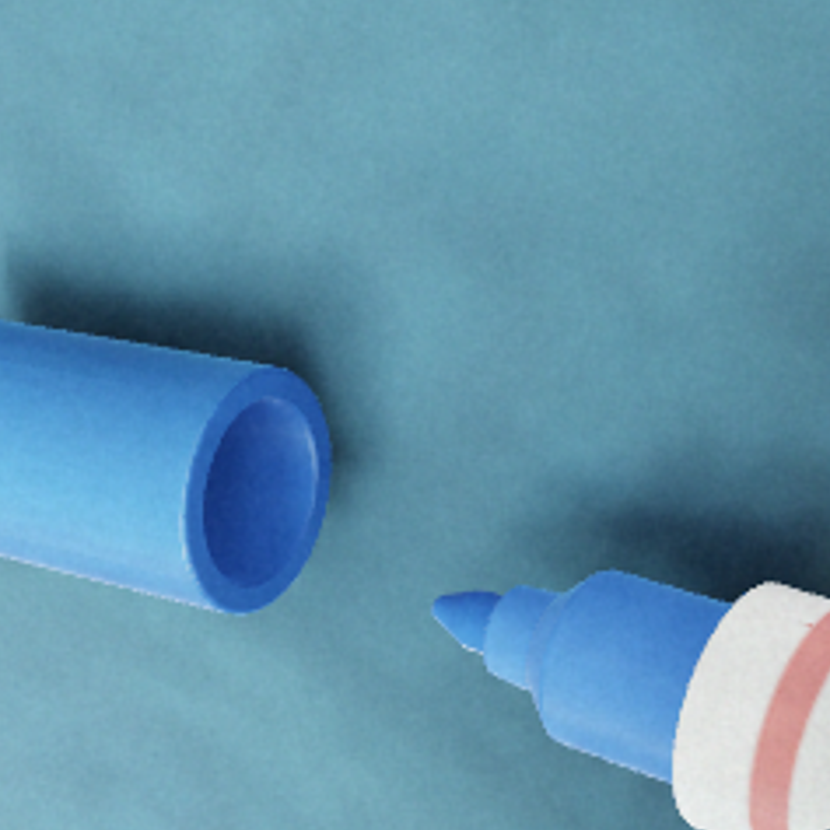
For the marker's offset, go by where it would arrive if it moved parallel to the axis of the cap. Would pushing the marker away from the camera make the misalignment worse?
Yes
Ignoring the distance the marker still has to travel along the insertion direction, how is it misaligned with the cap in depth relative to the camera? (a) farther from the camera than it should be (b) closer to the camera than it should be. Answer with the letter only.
a
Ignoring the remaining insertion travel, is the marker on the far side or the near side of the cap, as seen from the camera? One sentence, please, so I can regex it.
It is on the far side.
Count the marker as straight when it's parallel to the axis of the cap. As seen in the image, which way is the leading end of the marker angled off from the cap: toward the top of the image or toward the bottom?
top
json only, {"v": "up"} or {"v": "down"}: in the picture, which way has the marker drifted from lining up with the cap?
{"v": "down"}
